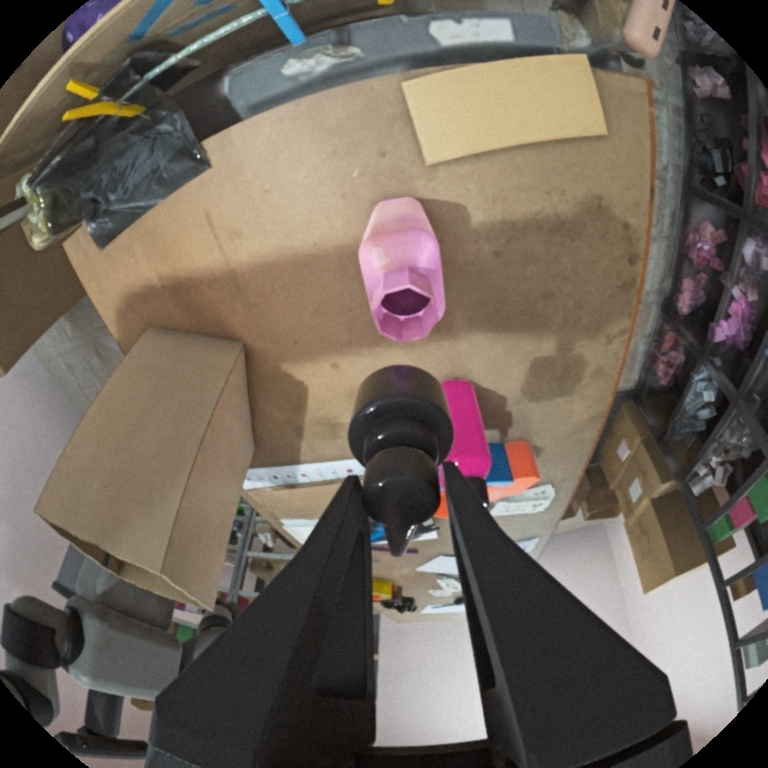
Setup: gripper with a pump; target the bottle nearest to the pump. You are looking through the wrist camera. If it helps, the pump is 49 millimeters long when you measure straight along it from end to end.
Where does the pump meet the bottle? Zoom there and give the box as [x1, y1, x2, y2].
[210, 160, 600, 550]
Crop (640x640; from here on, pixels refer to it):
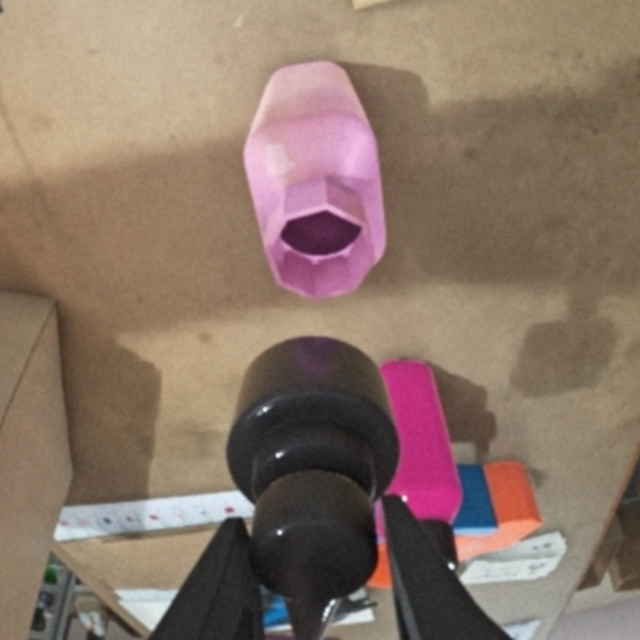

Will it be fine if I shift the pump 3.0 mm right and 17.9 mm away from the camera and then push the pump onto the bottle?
No. That move goes the wrong way. Swing the pump's tail end 14° away from the camera, pivoting on its leading end. Move the pump 3.0 mm right and 17.9 mm towards the camera. Then guide it straight on.

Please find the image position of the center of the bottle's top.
(320, 254)

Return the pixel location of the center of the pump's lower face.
(312, 405)

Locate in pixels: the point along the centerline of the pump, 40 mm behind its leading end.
(313, 528)

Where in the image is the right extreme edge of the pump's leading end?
(388, 402)

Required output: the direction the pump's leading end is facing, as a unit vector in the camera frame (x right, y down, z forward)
[0.04, -0.47, 0.88]

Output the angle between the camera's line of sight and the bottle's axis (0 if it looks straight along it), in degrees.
30°

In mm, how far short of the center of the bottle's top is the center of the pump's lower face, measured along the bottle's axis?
37.0 mm

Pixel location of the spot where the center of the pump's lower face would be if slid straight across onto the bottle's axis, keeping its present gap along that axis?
(325, 345)

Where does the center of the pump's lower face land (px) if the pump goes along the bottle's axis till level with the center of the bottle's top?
(311, 310)
